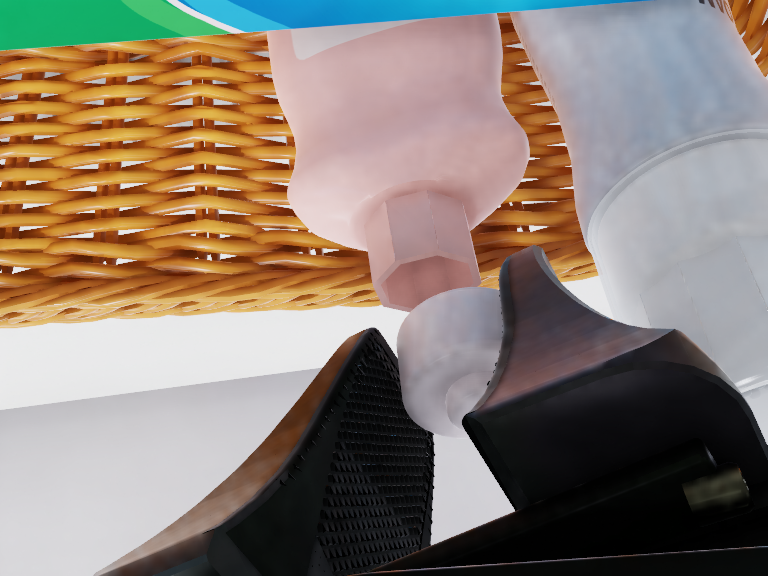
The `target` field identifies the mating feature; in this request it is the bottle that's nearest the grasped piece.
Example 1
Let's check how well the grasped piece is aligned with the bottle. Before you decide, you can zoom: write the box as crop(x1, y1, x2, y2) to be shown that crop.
crop(330, 190, 630, 490)
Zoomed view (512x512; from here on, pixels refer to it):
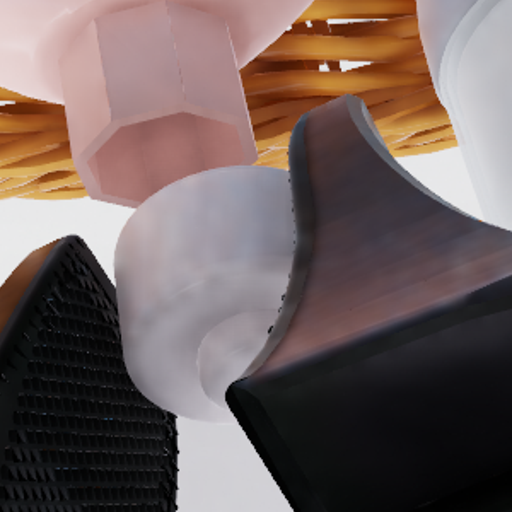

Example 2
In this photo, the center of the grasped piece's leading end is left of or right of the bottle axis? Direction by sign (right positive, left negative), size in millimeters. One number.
5

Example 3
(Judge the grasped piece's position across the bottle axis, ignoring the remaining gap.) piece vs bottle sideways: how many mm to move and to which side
5 mm, left

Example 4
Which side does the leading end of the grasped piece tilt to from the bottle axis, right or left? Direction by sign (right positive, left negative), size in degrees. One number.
0.8

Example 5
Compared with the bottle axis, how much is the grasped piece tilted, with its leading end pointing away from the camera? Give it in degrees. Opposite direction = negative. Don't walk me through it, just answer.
12.9

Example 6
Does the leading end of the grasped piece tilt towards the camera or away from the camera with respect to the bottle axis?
away

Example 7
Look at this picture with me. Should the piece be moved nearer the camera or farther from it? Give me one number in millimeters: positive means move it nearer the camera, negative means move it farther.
+6 mm

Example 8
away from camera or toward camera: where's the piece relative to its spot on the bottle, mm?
away from camera, 6 mm
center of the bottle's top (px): (165, 160)
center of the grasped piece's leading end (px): (231, 246)
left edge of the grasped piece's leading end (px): (113, 267)
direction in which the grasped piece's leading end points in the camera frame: [-0.07, -0.69, 0.72]
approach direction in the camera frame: [-0.12, -0.82, 0.55]
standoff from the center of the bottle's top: 8 mm
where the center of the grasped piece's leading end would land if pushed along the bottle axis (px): (217, 181)
